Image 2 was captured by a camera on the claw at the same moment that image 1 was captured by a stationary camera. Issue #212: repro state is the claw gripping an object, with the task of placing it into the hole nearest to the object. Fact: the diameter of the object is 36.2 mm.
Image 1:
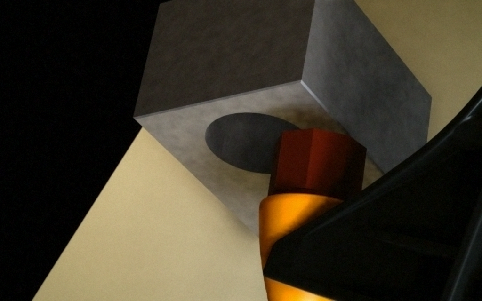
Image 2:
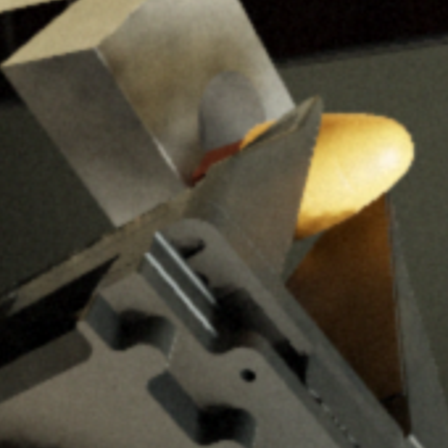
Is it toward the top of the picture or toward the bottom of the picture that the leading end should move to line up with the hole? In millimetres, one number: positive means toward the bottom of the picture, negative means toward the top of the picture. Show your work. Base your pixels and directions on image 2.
Leading end at x=225, y=197, hole at x=234, y=123
Gap along the axis ≈ 10.3 mm
Pushed straight in, it lands at x=202, y=196
Its miss has a component of 72.0 px toward the bottom of the picture
Scale that way ≈ 2.87 px/mm
Offset = 72.0 / 2.87 = 25.1 mm
So: -25.1

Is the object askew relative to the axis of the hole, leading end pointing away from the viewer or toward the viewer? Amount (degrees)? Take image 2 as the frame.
4° away

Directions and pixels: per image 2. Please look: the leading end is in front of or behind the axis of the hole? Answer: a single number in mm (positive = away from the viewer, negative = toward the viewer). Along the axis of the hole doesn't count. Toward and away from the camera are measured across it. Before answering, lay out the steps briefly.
Image 2: leading end at x=225, y=197, hole at x=234, y=123
Image 1: leading end at x=320, y=144, hole at x=259, y=144
Let g be the gap along the axis, d the offset away from image 2's camera, and s the offset downward in image 2
s ≈ 25.1 mm
In image 2 it looks -4.8 mm out along the axis: 0.78 g + 0.63 d - 0.04 s = -4.8
In image 1 it looks 20.8 mm across the axis (right is positive): -1.0 d + 0.09 s = 20.8
Solving: g = 10.1 mm, d = -18.5 mm
So: -18.5
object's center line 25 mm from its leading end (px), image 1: x=312, y=213
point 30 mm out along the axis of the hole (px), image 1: x=246, y=215
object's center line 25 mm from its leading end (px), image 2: x=282, y=179
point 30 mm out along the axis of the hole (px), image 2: x=302, y=118
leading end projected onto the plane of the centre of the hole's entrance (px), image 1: x=324, y=119

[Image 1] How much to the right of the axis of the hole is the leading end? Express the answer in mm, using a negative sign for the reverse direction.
21.3

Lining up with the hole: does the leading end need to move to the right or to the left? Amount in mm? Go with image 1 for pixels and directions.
21.3 mm left

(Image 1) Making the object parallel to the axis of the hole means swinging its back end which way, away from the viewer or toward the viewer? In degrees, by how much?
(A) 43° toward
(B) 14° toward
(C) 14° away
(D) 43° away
B

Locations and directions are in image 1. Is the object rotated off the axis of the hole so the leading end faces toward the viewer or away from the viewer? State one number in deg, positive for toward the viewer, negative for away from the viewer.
14
